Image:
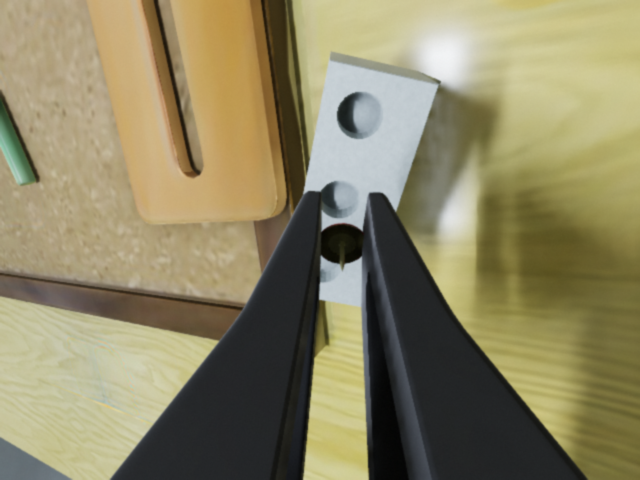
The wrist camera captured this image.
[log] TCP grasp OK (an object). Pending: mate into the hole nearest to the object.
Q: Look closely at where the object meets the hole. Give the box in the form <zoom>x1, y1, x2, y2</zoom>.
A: <zoom>210, 70, 430, 290</zoom>
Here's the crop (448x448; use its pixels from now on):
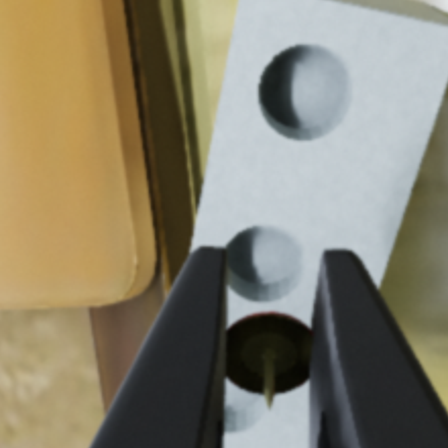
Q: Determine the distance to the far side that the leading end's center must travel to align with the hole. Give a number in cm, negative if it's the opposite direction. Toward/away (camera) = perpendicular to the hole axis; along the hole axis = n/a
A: 0.6
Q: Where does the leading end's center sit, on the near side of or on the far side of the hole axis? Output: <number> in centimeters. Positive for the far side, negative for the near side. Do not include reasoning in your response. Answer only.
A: -0.6
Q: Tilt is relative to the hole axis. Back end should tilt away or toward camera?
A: toward
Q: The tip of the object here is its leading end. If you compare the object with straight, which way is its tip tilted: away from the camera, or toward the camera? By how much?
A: Toward the camera, 8 degrees
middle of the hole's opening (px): (263, 264)
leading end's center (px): (268, 342)
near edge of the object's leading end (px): (267, 303)
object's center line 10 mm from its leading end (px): (269, 403)
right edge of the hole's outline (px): (305, 263)
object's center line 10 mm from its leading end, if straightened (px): (270, 393)
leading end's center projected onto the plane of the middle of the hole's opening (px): (264, 228)
